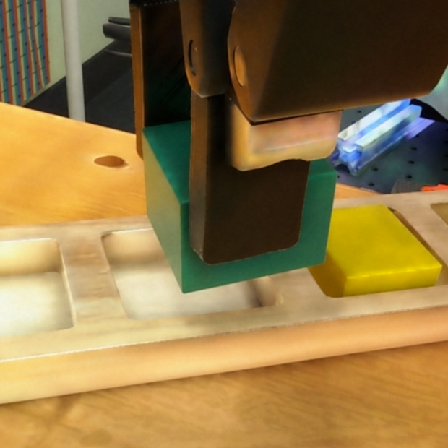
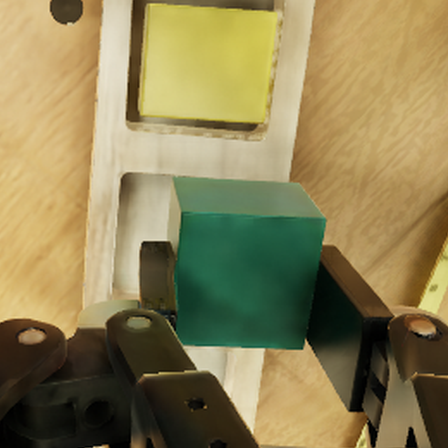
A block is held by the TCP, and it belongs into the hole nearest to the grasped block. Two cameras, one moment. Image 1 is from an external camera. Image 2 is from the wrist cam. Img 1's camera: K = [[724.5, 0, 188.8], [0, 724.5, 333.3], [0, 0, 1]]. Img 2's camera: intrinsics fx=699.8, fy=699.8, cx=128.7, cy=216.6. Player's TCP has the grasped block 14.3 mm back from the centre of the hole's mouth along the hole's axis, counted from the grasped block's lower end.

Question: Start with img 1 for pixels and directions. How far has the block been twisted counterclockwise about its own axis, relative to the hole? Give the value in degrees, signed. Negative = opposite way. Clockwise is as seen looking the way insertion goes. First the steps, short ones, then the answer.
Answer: Across its leading end, its midline runs from (163, 252) to (298, 225)
Matched to the hole, that would run from (162, 251) to (298, 226)
So it's rolled about 1° counterclockwise
So: +1
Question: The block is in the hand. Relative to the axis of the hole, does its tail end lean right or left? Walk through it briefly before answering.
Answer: Leading end at (231, 238)
10 mm back along its center line: (232, 203)
If it were straight, that would be at (236, 201)
The difference has a component of 3.9 px left
At about 4.39 px/mm, that's 3.9 / 4.39 = 0.9 mm
Its tail end leans asin(0.9 / 10) = 5° that way, so its leading end points right
So: Left
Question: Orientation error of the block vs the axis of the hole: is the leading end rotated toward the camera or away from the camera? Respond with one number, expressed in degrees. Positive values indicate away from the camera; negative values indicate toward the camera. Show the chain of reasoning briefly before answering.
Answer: If it were straight, the block would be seen about 58° from end-on
It's seen about 53° from end-on
Its tail end leans 58 - 53 = 5° toward the camera, so its leading end points away from the camera
So: +5
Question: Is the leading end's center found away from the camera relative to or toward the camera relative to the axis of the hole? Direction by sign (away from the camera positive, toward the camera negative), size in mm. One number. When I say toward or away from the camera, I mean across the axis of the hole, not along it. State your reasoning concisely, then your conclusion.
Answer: Img 1: leading end at (231, 238), hole at (188, 267)
Img 2: leading end at (228, 241), hole at (183, 245)
Let g be the gap along the axis, d the offset away from img 1's camera, and s the offset to the right in img 1
s ≈ 9.9 mm
In img 1 it looks 7.7 mm out along the axis: 0.82 g + 0.57 d - 0.02 s = 7.7
In img 2 it looks 1.4 mm out along the axis: 0.33 g - 0.59 d - 0.74 s = 1.4
Solving: g = 14.3 mm, d = -6.8 mm
So: -6.8
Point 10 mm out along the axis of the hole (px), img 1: (191, 234)
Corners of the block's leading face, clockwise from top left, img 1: (145, 214), (273, 190), (326, 265), (182, 295)
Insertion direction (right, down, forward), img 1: [-0.08, 0.76, 0.65]
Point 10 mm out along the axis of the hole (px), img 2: (186, 258)
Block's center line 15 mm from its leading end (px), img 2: (238, 267)
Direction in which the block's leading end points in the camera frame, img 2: [-0.03, -0.38, 0.92]
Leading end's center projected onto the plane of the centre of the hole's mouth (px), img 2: (221, 224)
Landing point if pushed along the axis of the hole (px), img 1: (225, 287)
